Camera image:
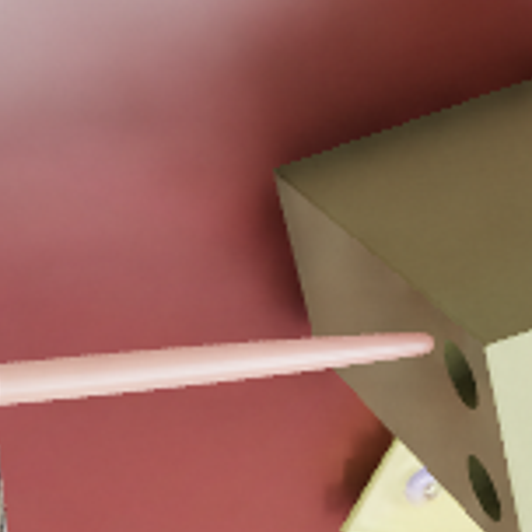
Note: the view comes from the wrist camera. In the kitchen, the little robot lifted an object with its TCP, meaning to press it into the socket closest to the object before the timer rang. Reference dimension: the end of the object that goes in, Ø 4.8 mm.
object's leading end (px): [430, 342]
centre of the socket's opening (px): [460, 374]
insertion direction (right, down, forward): [0.94, -0.33, -0.06]
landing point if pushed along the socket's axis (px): [442, 338]
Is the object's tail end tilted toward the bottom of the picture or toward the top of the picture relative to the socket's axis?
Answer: up
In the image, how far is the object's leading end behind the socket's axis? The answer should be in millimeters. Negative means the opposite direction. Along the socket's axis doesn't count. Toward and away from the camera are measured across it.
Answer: 1.6
